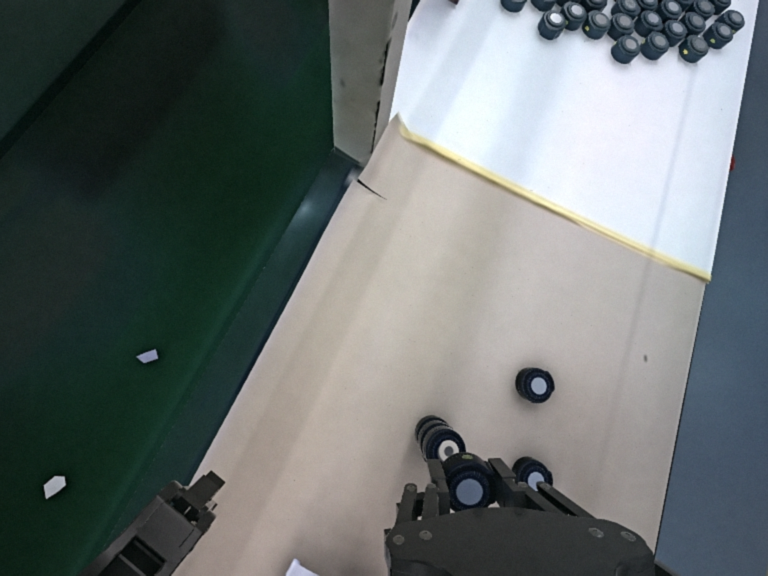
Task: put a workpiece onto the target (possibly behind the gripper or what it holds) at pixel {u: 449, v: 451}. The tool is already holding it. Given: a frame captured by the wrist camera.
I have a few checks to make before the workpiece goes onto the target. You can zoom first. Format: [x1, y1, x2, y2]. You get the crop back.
[410, 420, 520, 530]
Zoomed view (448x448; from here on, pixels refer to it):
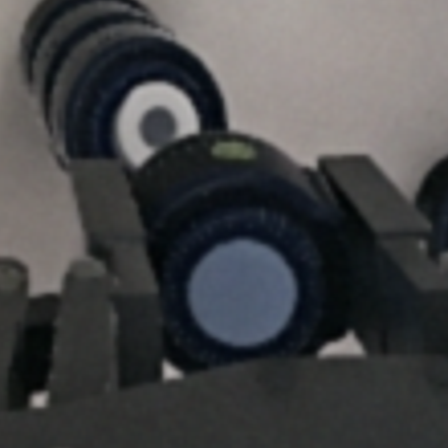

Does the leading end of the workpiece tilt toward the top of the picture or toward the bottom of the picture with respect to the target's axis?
up

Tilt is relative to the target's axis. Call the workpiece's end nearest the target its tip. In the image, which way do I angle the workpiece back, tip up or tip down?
Tip down

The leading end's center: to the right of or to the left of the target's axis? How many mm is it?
left, 3 mm

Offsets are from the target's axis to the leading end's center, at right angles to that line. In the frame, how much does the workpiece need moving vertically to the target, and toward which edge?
1 mm, toward the top edge

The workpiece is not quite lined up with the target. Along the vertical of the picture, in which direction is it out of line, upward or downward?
Downward

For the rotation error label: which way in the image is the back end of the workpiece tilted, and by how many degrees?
Left, 7°

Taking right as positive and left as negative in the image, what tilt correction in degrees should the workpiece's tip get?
-7°

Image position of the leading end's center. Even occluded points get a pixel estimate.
[225, 231]

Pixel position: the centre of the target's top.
[159, 129]

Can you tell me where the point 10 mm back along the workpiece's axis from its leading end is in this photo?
[244, 281]

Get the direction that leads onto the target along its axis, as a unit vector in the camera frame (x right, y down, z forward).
[-0.12, 0.19, 0.97]

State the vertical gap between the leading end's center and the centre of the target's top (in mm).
37 mm

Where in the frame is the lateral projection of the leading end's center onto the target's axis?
[246, 219]

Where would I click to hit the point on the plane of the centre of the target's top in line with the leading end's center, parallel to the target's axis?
[141, 138]

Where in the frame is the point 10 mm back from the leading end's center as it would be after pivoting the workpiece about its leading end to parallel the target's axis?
[254, 263]

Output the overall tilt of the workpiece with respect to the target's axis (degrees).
15 degrees
